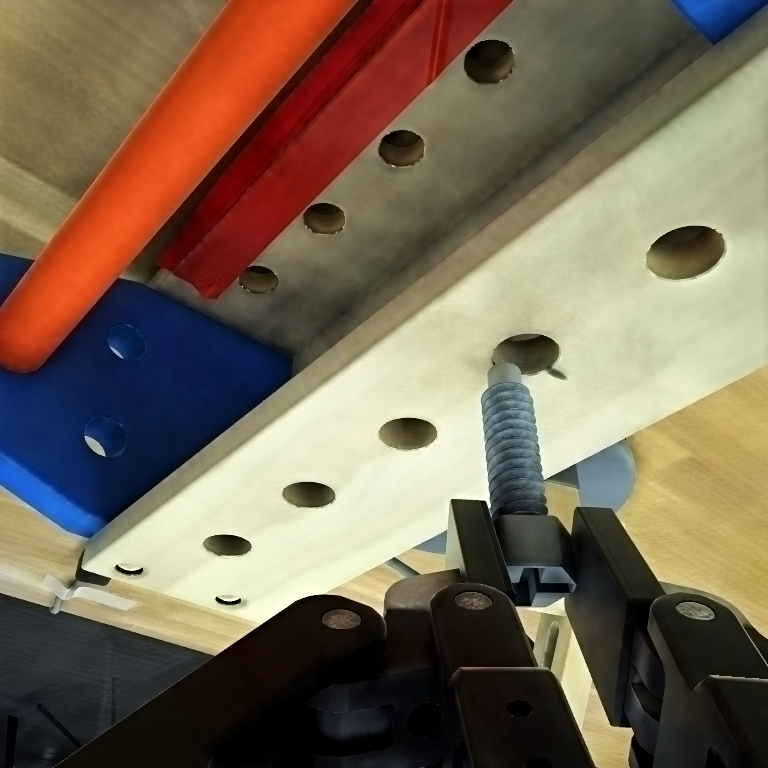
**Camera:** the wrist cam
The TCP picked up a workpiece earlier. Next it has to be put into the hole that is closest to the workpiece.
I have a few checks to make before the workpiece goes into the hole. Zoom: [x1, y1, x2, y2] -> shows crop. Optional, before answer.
[340, 260, 630, 550]
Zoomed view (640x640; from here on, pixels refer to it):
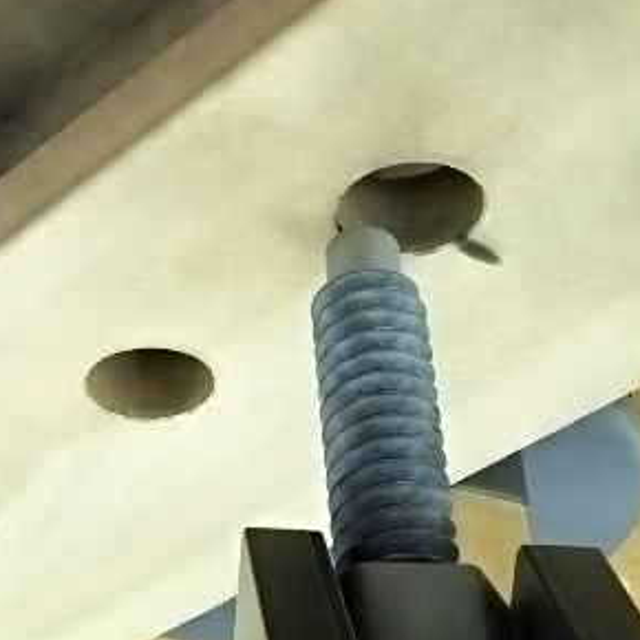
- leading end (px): [361, 247]
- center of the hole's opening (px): [410, 211]
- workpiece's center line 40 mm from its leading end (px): [400, 603]
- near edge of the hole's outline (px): [406, 164]
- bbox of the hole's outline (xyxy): [337, 164, 484, 255]
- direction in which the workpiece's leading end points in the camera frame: [0.00, -0.78, 0.63]
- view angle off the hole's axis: 52°
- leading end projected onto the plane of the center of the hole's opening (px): [359, 227]
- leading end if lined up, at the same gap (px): [412, 230]
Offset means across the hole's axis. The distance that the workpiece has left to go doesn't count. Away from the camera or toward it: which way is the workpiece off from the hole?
away
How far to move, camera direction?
2 mm toward the camera.
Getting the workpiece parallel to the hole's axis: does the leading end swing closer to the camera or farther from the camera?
closer
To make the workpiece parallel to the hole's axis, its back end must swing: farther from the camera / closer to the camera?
farther
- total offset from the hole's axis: 5 mm
